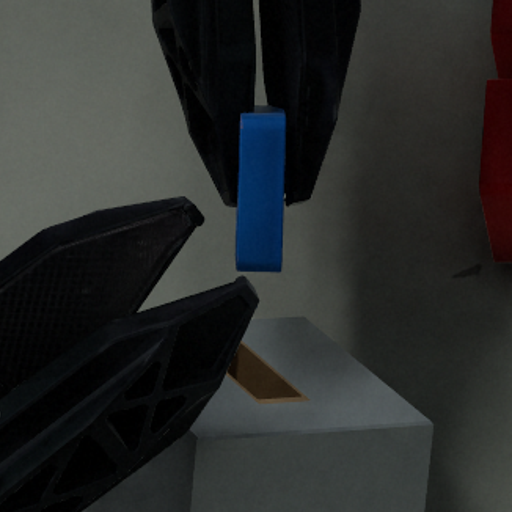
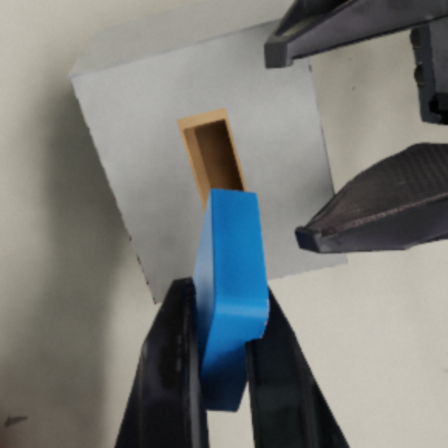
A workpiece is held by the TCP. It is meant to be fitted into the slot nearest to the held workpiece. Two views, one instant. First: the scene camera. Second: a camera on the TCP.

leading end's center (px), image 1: x=257, y=264
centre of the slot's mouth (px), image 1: x=248, y=370
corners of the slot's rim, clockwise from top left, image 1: x=196, y=345, x=240, y=342, x=302, y=396, x=257, y=399
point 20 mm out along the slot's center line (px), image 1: x=256, y=279
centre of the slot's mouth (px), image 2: x=221, y=186
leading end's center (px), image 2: x=221, y=243
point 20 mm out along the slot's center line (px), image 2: x=222, y=228
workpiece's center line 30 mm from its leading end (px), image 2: x=226, y=358
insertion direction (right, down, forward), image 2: [0.01, -0.52, 0.86]
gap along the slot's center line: 22.5 mm
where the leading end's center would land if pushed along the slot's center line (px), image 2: x=220, y=194
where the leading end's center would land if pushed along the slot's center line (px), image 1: x=248, y=366
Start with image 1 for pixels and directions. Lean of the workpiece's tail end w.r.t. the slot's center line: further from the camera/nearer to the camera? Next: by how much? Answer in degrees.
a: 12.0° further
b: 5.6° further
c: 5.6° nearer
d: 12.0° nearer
a
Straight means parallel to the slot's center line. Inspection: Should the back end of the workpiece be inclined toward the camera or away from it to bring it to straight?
The back end should be inclined 12.0° toward the camera.
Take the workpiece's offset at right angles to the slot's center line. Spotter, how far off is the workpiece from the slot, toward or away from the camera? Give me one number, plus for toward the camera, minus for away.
-2.3 mm
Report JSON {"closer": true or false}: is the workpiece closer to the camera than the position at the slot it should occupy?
{"closer": false}
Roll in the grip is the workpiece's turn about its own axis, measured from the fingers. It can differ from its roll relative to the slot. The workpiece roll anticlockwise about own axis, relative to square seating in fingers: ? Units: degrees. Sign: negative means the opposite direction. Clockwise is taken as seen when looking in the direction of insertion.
-14.1
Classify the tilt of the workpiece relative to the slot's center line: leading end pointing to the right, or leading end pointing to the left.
right
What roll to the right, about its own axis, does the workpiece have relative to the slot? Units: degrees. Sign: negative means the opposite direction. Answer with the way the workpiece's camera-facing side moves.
-23.2
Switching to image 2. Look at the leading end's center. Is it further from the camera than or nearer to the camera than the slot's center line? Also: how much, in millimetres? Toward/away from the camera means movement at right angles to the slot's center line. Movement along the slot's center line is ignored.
further, 2.2 mm
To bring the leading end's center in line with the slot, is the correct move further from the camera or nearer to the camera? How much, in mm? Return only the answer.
nearer, 2.2 mm
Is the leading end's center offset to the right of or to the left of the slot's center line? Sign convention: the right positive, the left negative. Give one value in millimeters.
-0.4
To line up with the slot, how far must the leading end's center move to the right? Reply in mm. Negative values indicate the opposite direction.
0.4
